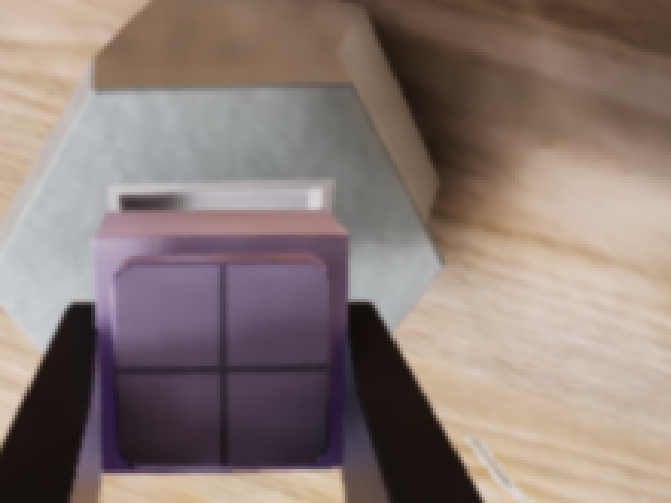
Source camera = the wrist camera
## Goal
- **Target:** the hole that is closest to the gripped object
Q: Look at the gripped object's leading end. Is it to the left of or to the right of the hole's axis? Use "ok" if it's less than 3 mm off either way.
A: ok
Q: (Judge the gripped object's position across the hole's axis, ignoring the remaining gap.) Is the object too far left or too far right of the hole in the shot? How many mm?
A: Left, 1.6 mm
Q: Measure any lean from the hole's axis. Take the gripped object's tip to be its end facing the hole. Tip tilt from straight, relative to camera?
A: 21.1° away from the camera.
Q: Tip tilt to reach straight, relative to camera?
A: 21.1° toward the camera.
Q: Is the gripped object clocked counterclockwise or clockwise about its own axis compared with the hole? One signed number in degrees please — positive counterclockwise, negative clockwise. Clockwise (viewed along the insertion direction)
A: -0.1
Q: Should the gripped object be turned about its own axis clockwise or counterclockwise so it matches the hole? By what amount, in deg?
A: 0.1° counterclockwise
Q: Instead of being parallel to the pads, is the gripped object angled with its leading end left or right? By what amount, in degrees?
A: 0.1° right
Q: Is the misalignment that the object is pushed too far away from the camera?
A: No
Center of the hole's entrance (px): [220, 277]
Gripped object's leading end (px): [217, 318]
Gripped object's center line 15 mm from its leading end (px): [220, 348]
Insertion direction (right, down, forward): [-0.12, -0.52, 0.85]
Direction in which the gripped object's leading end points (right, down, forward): [-0.05, -0.18, 0.98]
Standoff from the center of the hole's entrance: 28.0 mm
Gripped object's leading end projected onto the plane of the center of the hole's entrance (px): [200, 220]
